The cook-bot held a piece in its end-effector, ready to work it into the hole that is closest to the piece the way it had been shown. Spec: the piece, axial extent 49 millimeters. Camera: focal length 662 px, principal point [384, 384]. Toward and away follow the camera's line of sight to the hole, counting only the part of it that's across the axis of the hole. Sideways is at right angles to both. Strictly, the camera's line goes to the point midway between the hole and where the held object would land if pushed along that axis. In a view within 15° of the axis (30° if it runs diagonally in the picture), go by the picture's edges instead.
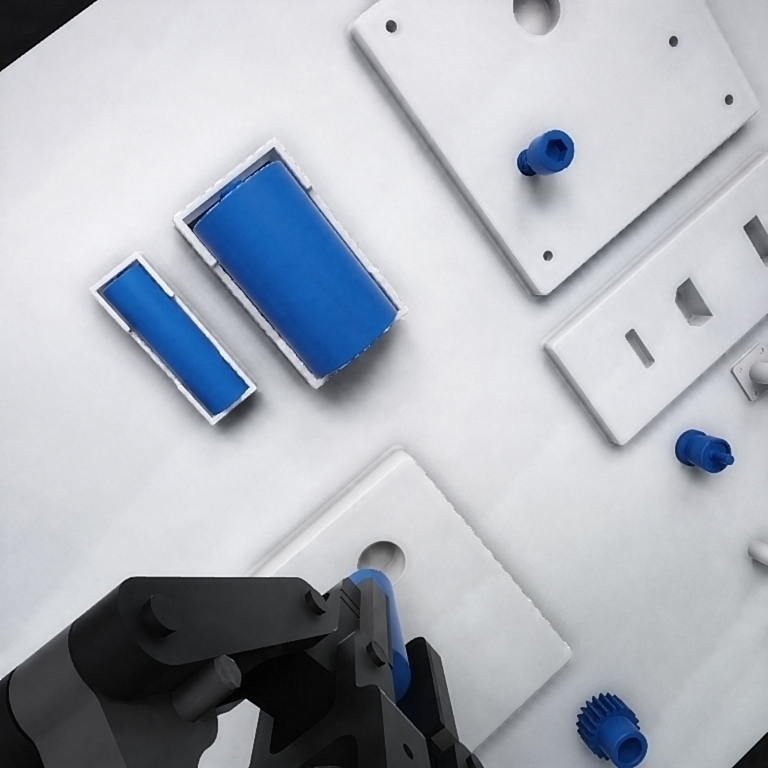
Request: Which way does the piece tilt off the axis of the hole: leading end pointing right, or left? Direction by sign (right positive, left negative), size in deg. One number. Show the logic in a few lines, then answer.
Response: Leading end at [367, 593]
10 mm back along its center line: [368, 607]
If it were straight, that would be at [374, 607]
The difference has a component of 4.7 px left
At about 3.44 px/mm, that's 4.7 / 3.44 = 1.4 mm
Its rear end leans asin(1.4 / 10) = 8° that way, so its leading end points right
Answer: +8

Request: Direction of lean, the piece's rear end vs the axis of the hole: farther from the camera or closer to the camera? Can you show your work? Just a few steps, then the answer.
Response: If it were straight, the piece would be seen about 28° from end-on
It's seen about 23° from end-on
Its rear end leans 28 - 23 = 5° closer to the camera, so its leading end points farther from the camera
Answer: closer

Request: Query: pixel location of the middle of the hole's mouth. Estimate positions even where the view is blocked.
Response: [381, 564]

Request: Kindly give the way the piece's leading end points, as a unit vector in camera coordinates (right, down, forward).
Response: [-0.07, -0.10, 0.99]

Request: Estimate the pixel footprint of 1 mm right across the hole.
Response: 3.0

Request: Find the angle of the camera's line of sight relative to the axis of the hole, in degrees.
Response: 27°

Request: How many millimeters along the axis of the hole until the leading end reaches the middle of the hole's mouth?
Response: 19.6 mm

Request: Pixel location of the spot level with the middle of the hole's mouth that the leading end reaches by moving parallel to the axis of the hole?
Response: [354, 567]
